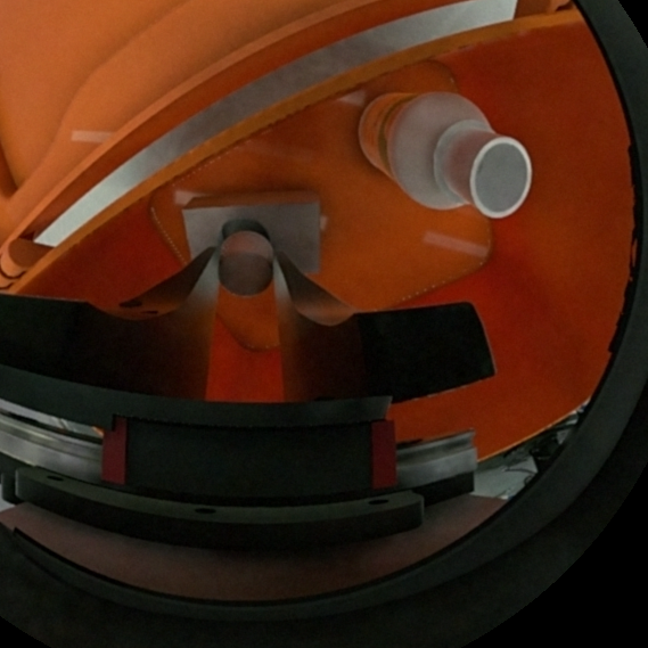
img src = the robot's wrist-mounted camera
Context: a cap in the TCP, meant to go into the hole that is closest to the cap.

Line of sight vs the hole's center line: 28 deg
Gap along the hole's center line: 5.1 mm
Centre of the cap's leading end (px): [246, 254]

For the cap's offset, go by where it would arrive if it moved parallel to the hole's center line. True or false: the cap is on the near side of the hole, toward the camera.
False

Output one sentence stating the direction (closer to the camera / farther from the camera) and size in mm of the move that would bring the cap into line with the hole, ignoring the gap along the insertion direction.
Move it 4.1 mm closer to the camera.
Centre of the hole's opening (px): [243, 242]
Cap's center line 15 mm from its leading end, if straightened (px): [242, 269]
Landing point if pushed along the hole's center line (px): [247, 250]
